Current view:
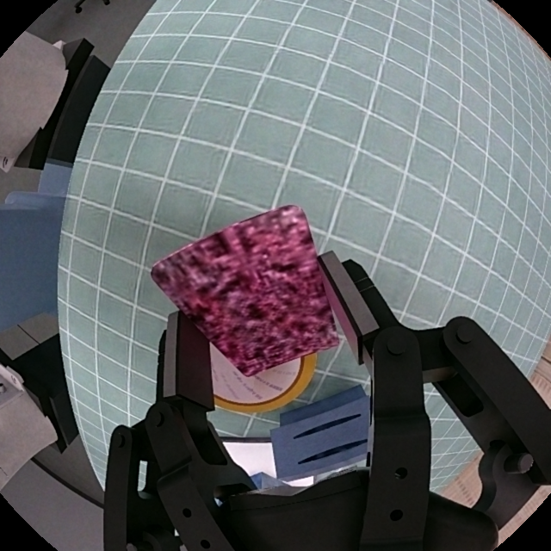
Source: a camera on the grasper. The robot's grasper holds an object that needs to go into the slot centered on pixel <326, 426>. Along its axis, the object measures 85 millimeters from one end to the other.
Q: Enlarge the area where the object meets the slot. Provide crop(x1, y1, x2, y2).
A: crop(110, 190, 450, 530)
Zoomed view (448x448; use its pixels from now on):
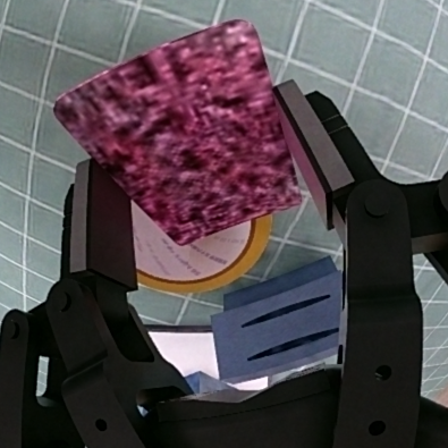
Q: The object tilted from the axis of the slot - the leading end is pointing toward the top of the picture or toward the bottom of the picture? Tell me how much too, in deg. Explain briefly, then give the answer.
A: Leading end at (240, 225)
50 mm back along its center line: (195, 152)
If it were straight, that would be at (186, 138)
The difference has a component of 15.6 px toward the bottom of the picture
At about 2.04 px/mm, that's 15.6 / 2.04 = 7.6 mm
Its back end leans asin(7.6 / 50) = 9° that way, so its leading end points toward the top of the picture
So: 9° up
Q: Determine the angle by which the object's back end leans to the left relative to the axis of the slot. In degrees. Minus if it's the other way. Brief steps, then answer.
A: Leading end at (240, 225)
50 mm back along its center line: (195, 152)
If it were straight, that would be at (186, 138)
The difference has a component of 10.3 px to the right
At about 3.04 px/mm, that's 10.3 / 3.04 = 3.4 mm
Its back end leans asin(3.4 / 50) = 4° that way, so its leading end points to the left
So: -4
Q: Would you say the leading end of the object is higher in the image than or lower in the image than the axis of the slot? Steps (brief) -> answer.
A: Leading end at (240, 225), slot at (284, 310)
Gap along the axis ≈ 82.2 mm
Pushed straight in, it lands at (285, 294)
Its miss has a component of 15.7 px toward the top of the picture
Scale that way ≈ 1.46 px/mm
Offset = 15.7 / 1.46 = 10.8 mm
So: higher
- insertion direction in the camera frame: [0.39, 0.77, 0.50]
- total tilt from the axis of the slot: 10°
